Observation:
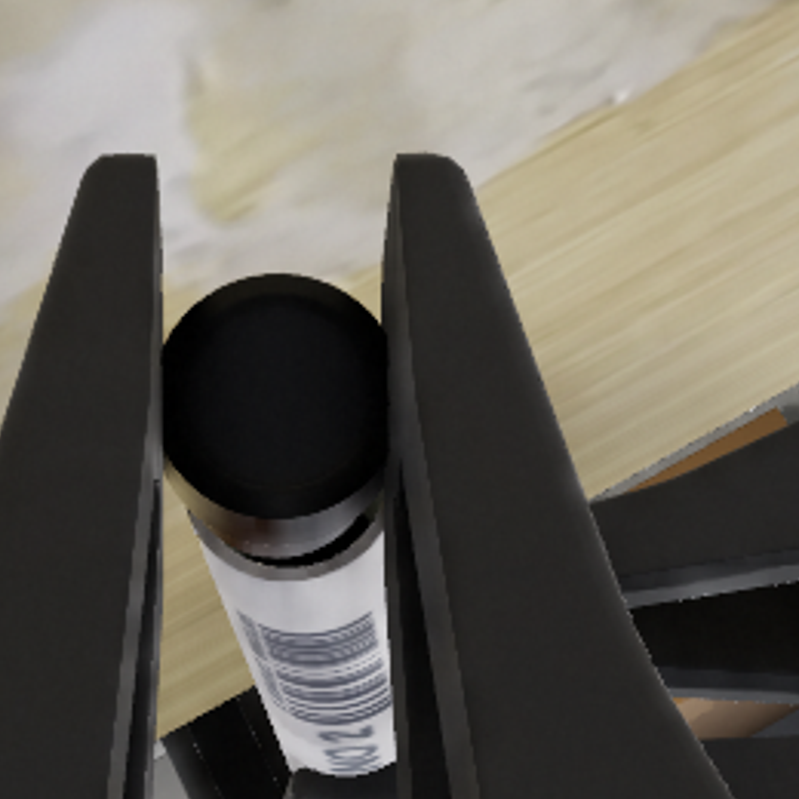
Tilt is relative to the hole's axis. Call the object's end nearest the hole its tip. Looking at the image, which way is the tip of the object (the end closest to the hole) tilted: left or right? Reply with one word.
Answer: left
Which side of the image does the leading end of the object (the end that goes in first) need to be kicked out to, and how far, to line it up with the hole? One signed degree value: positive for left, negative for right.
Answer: -3°
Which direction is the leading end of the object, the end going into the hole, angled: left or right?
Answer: left
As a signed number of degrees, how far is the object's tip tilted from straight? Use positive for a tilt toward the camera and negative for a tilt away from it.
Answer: -13°
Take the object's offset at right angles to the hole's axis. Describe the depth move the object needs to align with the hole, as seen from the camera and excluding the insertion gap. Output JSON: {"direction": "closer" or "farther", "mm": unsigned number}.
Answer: {"direction": "farther", "mm": 1.4}
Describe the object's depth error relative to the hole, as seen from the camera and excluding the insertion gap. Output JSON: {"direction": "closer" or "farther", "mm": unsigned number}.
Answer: {"direction": "closer", "mm": 1.4}
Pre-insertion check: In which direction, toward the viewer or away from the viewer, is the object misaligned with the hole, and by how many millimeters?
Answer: Toward the viewer, 1.4 mm
